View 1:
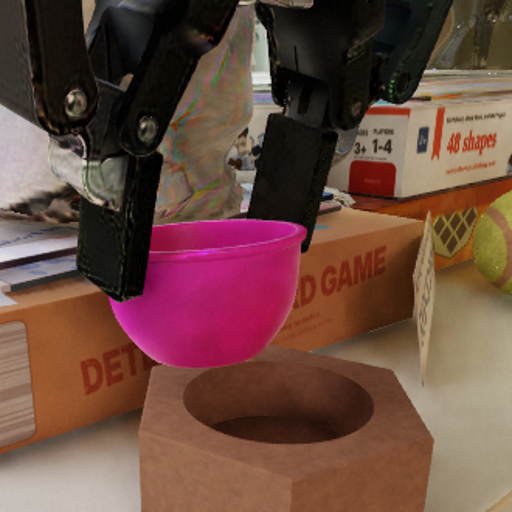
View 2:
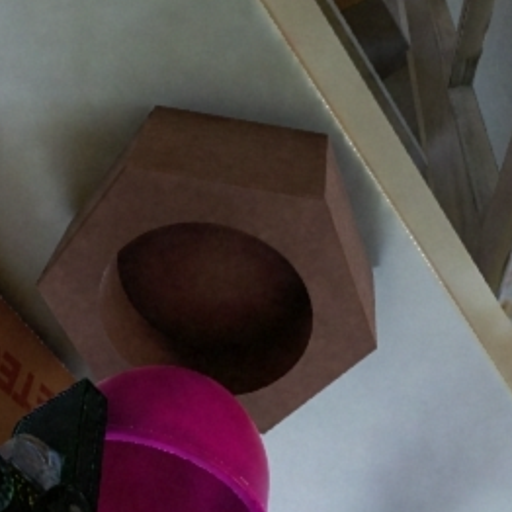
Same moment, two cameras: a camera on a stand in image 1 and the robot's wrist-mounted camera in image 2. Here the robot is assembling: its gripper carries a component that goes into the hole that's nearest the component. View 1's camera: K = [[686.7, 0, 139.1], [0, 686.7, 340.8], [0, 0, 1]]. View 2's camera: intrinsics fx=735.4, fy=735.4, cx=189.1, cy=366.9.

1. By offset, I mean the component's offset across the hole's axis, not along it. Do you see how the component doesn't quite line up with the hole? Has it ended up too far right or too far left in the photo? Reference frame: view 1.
It's ended up too far left.
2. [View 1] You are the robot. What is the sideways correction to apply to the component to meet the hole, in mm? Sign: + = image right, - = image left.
+21 mm
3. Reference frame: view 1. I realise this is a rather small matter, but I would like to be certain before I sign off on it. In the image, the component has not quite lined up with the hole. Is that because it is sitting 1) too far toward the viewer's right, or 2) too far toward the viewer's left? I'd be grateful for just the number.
2
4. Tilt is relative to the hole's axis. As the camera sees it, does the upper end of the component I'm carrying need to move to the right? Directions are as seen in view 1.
Yes
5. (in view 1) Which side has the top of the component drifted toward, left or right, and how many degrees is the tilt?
Left, 4°
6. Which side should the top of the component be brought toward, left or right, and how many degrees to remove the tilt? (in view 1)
Right, 4°
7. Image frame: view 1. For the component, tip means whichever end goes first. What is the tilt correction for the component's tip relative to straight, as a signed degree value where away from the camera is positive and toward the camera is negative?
+4°
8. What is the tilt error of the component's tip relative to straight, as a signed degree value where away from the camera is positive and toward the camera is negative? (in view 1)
-4°
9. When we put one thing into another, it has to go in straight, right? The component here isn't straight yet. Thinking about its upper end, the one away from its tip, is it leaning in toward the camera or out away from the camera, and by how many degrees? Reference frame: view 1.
Out away from the camera, 4 degrees.
